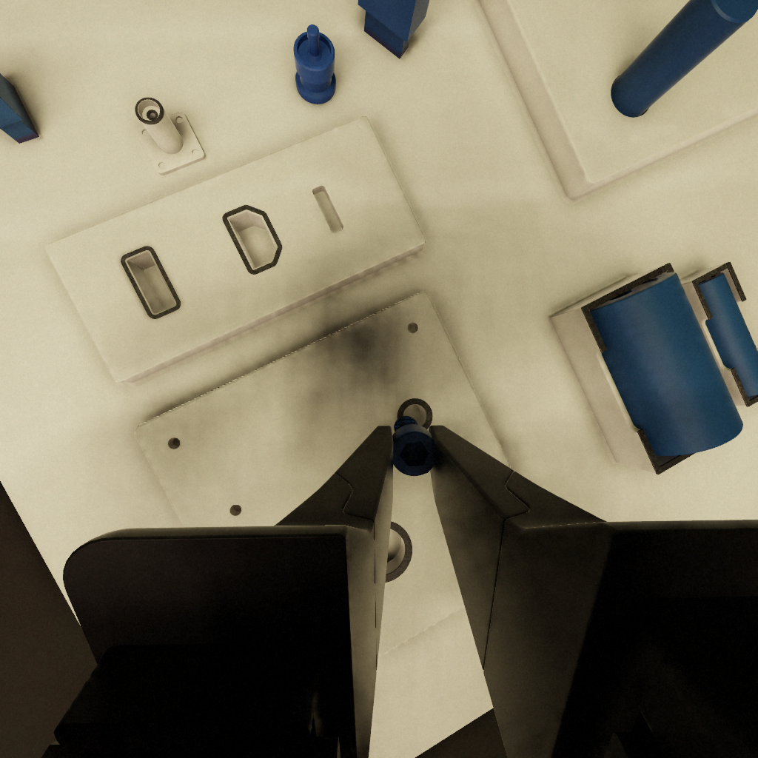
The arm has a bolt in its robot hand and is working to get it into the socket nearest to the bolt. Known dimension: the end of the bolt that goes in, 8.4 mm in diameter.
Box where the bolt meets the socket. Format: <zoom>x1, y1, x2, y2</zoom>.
<zoom>350, 380, 450, 480</zoom>
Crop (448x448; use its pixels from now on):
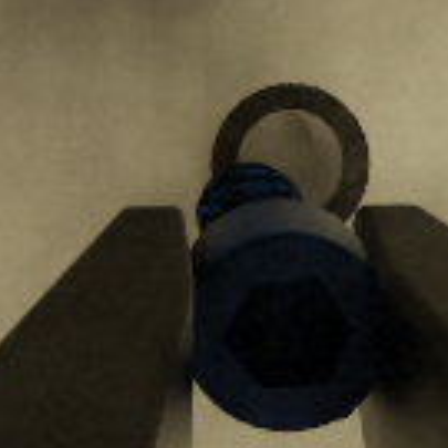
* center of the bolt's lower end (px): (248, 212)
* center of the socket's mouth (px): (290, 164)
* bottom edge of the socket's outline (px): (291, 220)
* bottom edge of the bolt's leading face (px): (248, 264)
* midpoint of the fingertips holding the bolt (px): (249, 281)
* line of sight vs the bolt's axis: 15 deg
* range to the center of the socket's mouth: 13.4 cm
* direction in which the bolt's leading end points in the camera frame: [0.00, -0.12, 0.99]
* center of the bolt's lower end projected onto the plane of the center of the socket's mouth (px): (239, 206)

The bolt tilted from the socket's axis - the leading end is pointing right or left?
right

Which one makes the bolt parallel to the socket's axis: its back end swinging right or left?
right

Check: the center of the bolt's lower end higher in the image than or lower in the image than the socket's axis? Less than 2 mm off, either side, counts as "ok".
lower

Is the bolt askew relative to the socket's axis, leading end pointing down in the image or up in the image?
up

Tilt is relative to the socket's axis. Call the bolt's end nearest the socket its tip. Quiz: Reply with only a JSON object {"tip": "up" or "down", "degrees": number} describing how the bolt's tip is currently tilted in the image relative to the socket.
{"tip": "up", "degrees": 7}
